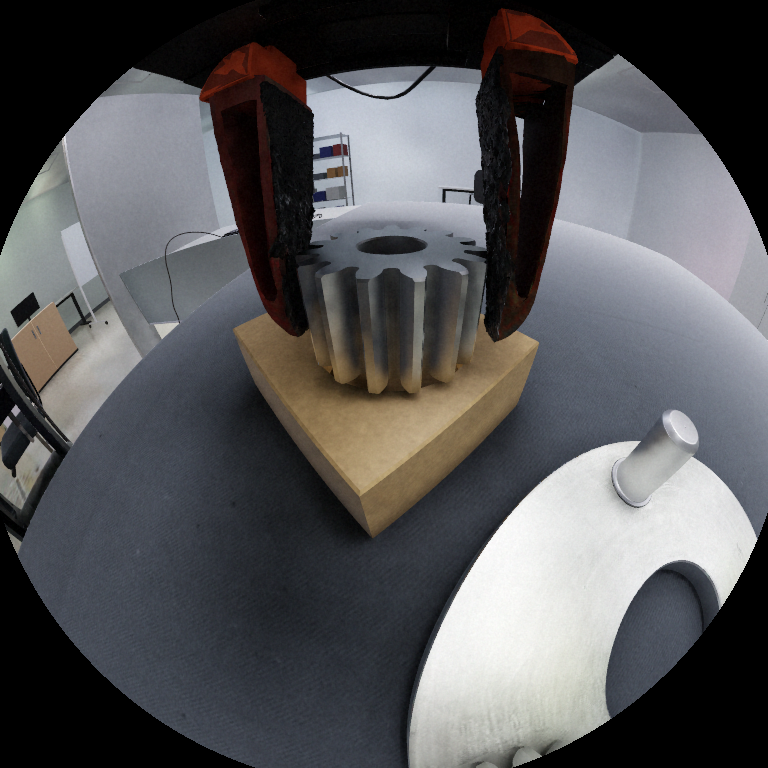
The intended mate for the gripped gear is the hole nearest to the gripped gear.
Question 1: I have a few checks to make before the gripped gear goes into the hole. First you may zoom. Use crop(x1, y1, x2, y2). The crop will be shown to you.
crop(230, 160, 550, 480)
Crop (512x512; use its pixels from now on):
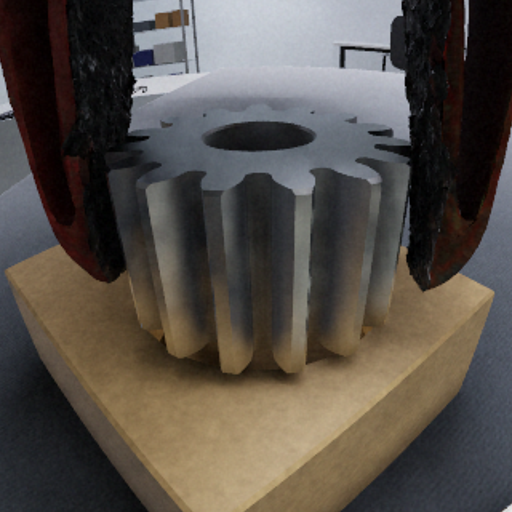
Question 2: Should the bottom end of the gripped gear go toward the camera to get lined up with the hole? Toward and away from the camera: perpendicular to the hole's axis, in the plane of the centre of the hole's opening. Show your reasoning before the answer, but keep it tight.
Bottom at (262, 284), hole at (260, 284)
Gap along the axis ≈ 2.1 mm
Pushed straight in, it lands at (263, 294)
Its miss has a component of 10.6 px toward the camera
Scale that way ≈ 3.26 px/mm
Offset = 10.6 / 3.26 = 3.3 mm
Answer: no
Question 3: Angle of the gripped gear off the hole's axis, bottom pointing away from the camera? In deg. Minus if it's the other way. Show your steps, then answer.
Bottom at (262, 284)
20 mm back along its center line: (259, 169)
If it were straight, that would be at (258, 168)
The difference has a component of 0.9 px toward the camera
At about 2.19 px/mm, that's 0.9 / 2.19 = 0.4 mm
Its upper end leans asin(0.4 / 20) = 1° that way, so its bottom points away from the camera
Answer: 1
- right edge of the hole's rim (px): (382, 282)
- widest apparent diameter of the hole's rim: 247 px
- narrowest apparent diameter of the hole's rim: 140 px
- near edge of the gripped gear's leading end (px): (265, 377)
